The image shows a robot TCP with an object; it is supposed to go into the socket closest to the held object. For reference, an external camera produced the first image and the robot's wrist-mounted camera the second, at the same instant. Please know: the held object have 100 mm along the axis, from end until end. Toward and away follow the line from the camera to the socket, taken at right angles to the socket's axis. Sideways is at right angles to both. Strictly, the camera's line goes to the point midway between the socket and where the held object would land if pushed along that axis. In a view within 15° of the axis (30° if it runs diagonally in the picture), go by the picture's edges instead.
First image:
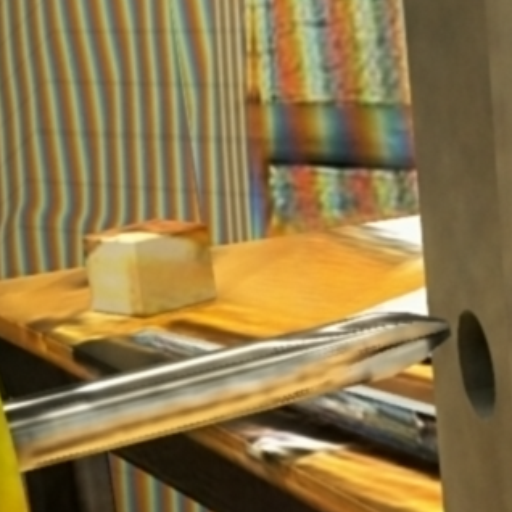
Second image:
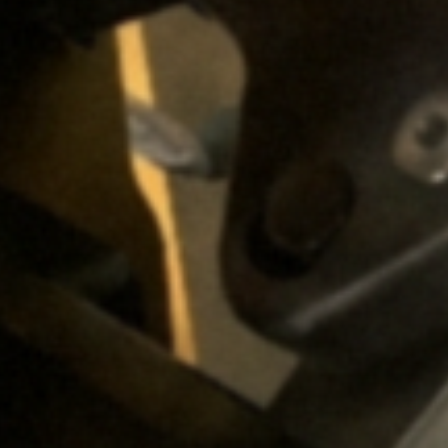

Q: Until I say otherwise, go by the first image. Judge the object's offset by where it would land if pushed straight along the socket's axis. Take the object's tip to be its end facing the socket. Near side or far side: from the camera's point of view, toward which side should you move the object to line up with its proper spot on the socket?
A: Far side
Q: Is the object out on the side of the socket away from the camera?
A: No
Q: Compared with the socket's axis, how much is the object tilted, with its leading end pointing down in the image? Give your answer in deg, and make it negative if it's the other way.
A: -3.9
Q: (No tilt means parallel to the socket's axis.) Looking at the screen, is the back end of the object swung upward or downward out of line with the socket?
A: downward
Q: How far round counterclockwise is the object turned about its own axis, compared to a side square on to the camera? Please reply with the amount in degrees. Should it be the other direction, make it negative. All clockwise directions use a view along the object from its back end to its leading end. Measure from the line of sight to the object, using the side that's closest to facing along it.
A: -23.4
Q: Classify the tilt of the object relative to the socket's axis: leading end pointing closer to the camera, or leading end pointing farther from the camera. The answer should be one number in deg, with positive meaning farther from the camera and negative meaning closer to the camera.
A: -1.3
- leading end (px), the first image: [448, 327]
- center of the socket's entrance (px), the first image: [475, 366]
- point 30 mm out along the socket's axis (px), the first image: [126, 431]
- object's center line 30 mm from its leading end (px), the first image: [95, 416]
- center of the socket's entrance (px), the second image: [221, 143]
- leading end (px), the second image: [206, 170]
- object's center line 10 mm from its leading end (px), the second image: [155, 137]
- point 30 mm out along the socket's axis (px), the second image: [64, 51]
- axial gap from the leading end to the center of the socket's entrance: 2.6 mm
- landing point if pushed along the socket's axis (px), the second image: [219, 177]
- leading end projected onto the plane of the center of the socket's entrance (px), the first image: [477, 322]
